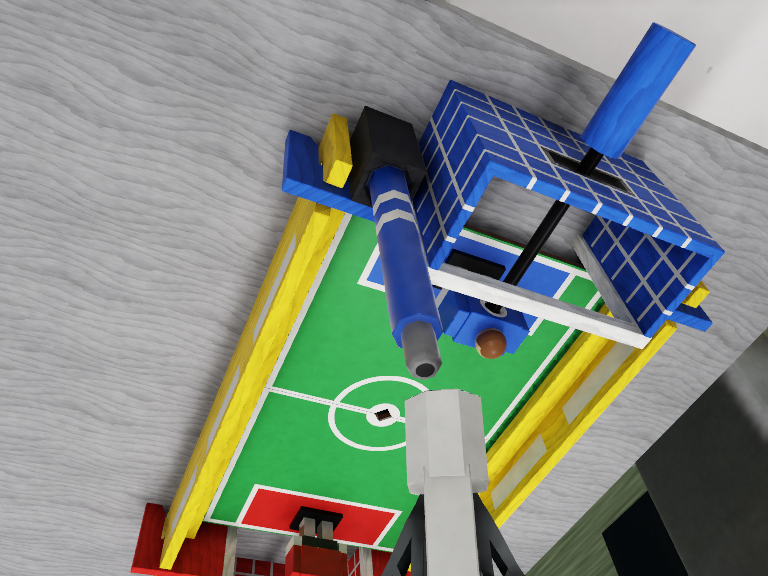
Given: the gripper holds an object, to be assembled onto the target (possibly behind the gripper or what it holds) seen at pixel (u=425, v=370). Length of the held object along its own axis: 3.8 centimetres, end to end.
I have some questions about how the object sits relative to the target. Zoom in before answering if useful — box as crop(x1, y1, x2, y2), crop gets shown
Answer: crop(300, 260, 610, 570)
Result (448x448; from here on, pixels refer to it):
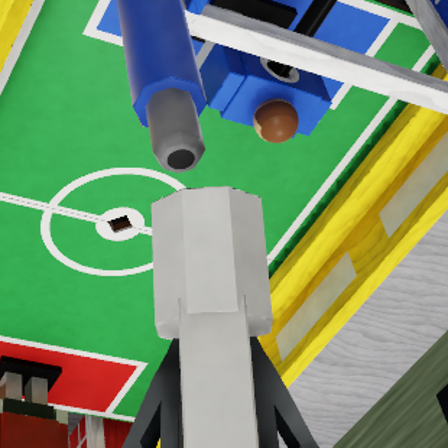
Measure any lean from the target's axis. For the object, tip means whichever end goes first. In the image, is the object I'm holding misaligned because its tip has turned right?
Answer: Yes
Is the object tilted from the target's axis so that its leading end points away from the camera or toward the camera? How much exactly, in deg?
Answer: Toward, 20 deg
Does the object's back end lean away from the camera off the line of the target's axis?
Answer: Yes
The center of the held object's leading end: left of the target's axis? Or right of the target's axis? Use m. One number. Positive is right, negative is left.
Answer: +0.002
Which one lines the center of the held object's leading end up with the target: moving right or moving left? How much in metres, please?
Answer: Left, 0.002 m
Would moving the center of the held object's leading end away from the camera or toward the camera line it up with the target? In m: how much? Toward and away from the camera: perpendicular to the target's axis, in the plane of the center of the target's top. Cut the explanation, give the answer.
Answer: Away, 0.001 m
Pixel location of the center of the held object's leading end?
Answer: (206, 207)
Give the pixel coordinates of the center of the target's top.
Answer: (180, 159)
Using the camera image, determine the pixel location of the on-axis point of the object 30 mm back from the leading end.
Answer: (220, 421)
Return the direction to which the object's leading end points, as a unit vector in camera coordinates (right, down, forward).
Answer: [-0.01, -0.85, 0.52]
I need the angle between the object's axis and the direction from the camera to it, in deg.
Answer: 69 deg
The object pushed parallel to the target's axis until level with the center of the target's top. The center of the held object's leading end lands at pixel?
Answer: (194, 149)
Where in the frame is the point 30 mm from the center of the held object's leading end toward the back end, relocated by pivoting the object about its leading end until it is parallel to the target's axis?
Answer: (245, 387)
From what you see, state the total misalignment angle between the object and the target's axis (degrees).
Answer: 22 deg
